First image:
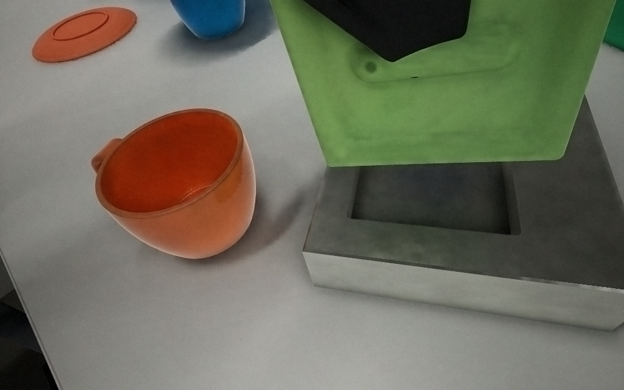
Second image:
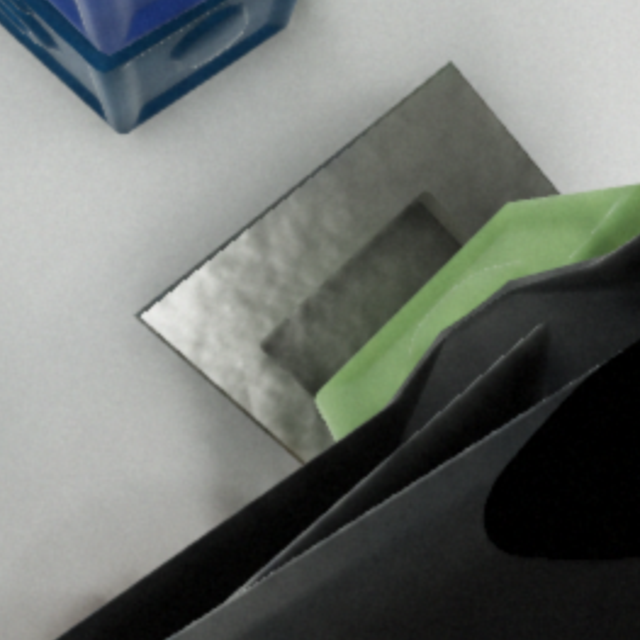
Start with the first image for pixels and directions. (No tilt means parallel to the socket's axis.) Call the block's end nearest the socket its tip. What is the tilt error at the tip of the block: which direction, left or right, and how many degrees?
Right, 7°

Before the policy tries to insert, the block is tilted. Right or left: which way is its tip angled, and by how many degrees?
Right, 7 degrees

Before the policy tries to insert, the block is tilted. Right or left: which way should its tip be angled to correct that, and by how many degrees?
Left, 7 degrees

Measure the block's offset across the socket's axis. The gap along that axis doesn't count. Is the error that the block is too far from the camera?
No

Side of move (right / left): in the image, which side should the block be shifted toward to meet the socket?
Right

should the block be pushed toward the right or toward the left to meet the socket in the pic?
toward the right
